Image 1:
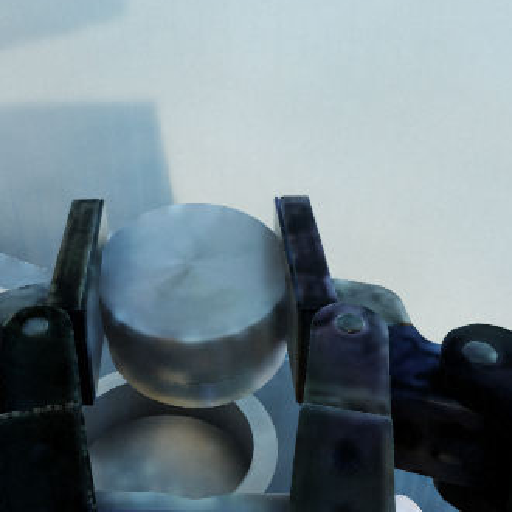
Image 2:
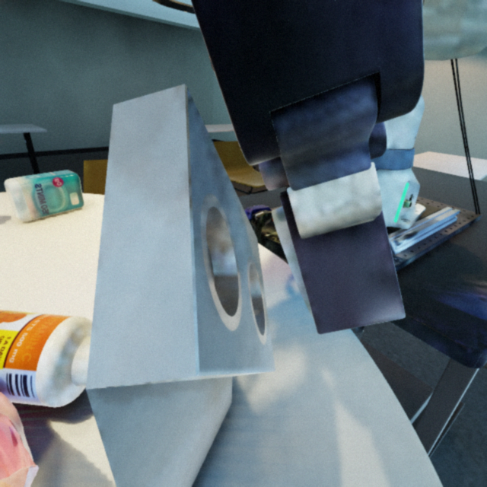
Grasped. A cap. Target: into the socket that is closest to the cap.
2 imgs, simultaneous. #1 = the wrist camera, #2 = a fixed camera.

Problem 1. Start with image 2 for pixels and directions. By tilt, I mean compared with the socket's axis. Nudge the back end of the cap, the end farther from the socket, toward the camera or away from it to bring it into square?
Away from it
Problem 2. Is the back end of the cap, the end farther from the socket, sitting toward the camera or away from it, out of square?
Toward the camera
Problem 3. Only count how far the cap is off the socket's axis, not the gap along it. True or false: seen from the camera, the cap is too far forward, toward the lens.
True
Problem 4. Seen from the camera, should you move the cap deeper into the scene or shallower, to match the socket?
Deeper
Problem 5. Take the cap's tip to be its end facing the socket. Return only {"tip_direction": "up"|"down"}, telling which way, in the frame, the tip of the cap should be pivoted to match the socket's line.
{"tip_direction": "up"}
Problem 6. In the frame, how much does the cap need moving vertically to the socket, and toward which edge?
5.5 mm, toward the top edge
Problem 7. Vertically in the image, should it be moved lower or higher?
Higher
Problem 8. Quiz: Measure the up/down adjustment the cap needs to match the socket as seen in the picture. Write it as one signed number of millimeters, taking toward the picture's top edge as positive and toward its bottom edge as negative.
+5.5 mm
